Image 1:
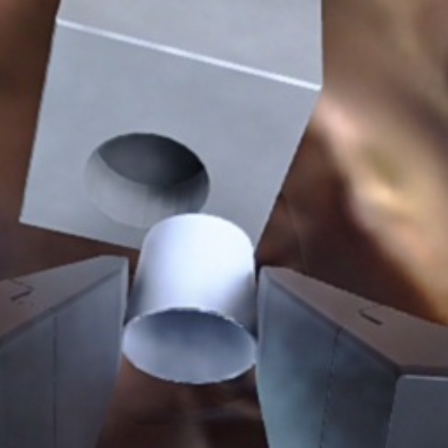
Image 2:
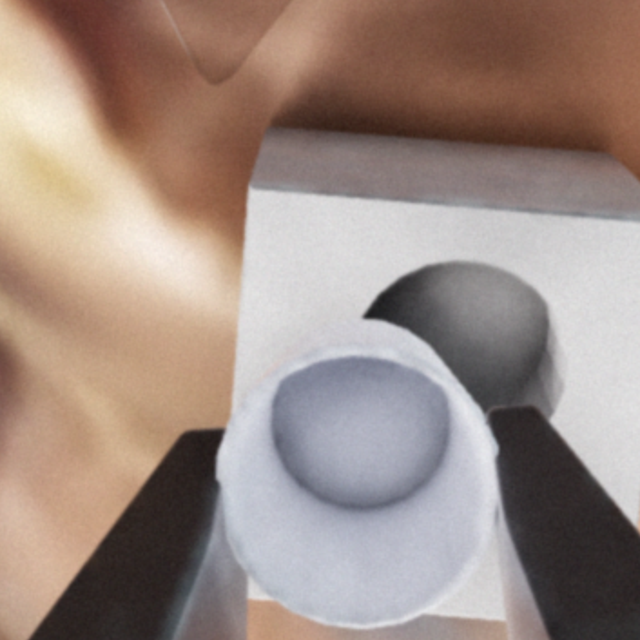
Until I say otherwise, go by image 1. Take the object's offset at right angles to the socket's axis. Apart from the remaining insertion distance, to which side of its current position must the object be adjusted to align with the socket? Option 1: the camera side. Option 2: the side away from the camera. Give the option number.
1
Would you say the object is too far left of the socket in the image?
No
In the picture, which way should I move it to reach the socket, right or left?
left
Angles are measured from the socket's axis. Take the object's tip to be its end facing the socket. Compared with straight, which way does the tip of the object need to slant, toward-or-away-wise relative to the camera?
Away from the camera
